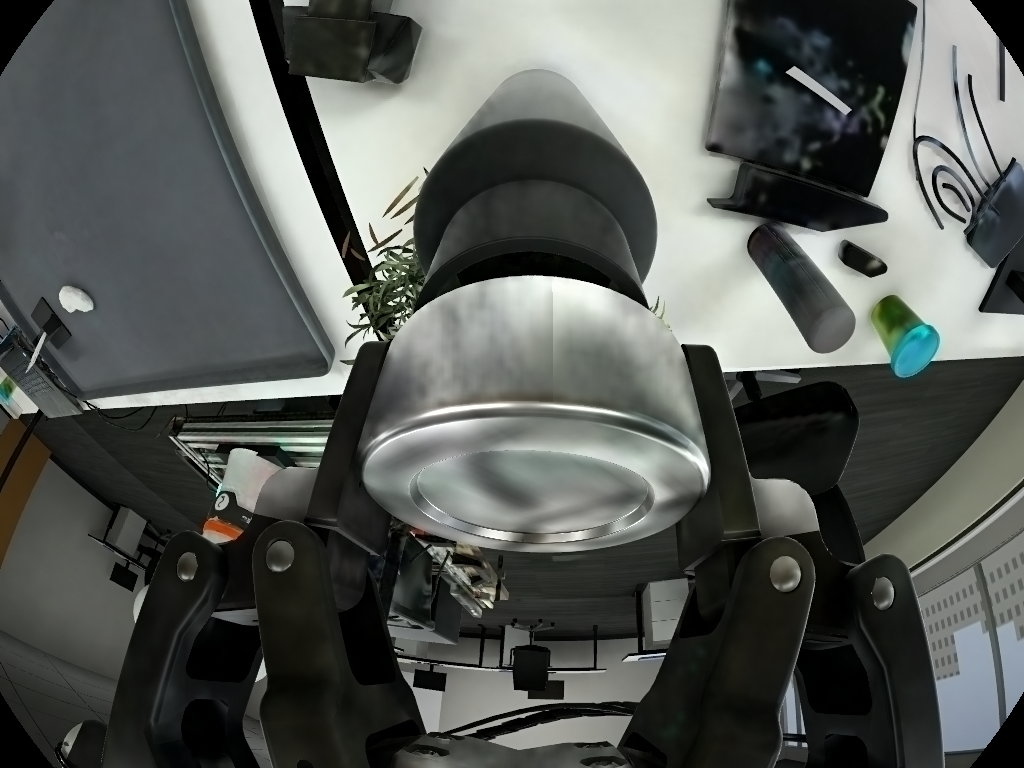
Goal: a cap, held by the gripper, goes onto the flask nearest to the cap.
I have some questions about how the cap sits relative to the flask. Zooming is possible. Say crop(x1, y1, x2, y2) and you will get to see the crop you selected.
crop(350, 130, 850, 630)
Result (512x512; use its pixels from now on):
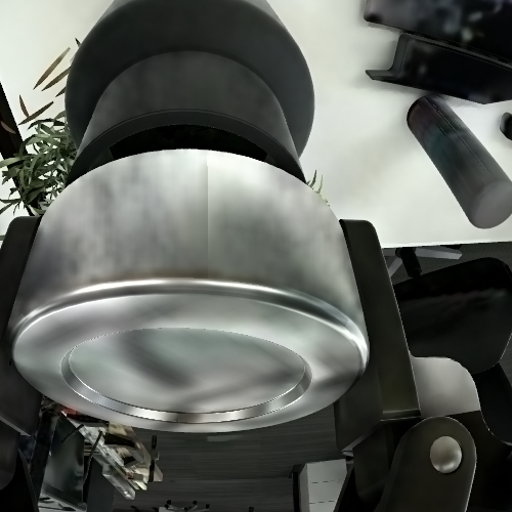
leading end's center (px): [190, 272]
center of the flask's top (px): [185, 222]
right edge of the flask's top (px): [308, 227]
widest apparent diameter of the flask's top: 249 px
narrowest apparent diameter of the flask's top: 187 px
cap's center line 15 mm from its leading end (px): [187, 345]
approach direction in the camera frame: [0.06, -0.74, 0.67]
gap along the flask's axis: 10.5 mm
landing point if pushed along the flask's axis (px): [191, 233]
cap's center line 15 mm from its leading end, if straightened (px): [188, 342]
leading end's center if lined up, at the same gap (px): [184, 261]
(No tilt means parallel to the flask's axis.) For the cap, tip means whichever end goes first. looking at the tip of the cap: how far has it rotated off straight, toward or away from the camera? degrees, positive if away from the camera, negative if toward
-4°
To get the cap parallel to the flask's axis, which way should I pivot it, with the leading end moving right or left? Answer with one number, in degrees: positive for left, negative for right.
0
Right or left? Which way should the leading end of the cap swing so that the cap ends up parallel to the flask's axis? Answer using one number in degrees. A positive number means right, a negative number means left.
0
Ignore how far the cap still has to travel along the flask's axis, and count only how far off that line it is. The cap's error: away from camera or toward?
Away from the camera.
